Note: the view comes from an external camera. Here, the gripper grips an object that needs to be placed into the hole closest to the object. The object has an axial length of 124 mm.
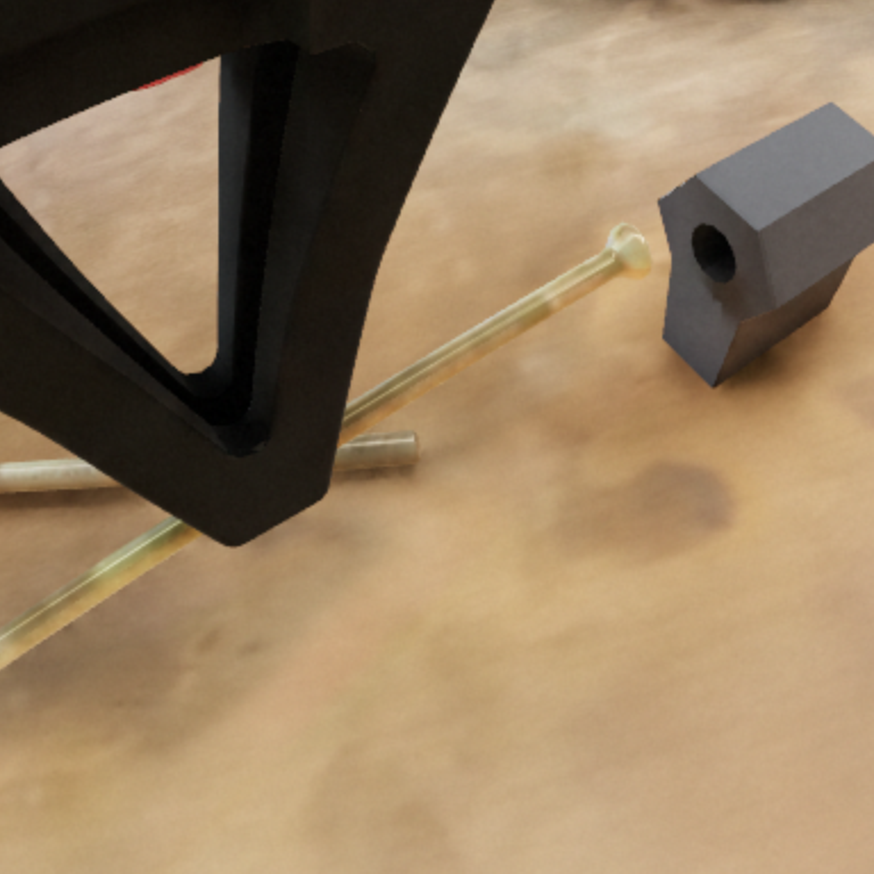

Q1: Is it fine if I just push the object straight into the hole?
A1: Not yet. Tilt the object's back end 3° towards the camera, pivoting on its leading end. Move the object 6 mm down in the image and 1 mm towards the camera. Then guide it straight in.
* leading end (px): [637, 248]
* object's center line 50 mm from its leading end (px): [320, 440]
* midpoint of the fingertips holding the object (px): [263, 496]

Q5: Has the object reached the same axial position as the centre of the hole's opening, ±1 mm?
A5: no
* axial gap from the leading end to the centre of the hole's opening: 9 mm
